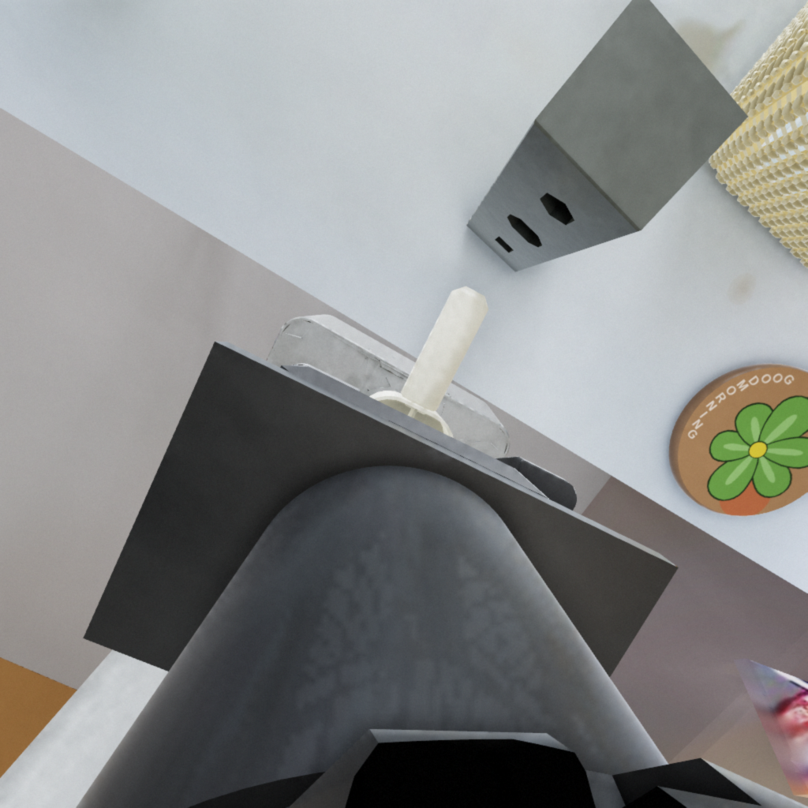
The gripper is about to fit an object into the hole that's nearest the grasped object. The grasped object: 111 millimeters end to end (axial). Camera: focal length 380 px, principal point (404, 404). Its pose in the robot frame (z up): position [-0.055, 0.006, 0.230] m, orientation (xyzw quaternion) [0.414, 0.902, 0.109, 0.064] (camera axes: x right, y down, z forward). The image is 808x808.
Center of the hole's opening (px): (524, 231)
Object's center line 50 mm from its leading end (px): (420, 397)
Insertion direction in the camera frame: [0.65, -0.73, -0.21]
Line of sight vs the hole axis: 73°
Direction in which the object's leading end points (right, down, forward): [0.45, -0.89, -0.10]
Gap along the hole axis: 31 mm
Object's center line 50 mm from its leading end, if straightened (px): (397, 380)

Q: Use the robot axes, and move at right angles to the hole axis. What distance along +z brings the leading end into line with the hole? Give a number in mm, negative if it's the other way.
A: 0

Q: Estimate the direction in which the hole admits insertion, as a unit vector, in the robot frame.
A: [-1.00, 0.00, 0.00]

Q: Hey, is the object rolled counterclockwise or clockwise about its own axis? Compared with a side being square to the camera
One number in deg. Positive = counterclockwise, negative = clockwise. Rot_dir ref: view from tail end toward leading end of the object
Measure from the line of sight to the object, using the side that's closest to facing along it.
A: -8

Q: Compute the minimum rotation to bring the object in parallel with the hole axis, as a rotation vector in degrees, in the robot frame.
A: [0, 8, -14]

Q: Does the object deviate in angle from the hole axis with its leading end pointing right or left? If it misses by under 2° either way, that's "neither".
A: Left

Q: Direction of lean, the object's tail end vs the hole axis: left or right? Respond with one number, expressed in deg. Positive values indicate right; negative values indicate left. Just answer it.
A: 14

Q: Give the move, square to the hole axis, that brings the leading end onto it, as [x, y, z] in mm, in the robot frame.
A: [0.0, -0.7, -0.1]

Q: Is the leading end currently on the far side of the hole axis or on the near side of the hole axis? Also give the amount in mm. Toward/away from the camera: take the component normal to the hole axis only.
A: 0 mm

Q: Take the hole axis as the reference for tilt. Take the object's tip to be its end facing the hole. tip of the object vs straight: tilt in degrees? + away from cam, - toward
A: +7°

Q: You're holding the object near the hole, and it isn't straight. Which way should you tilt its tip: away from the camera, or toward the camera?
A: toward
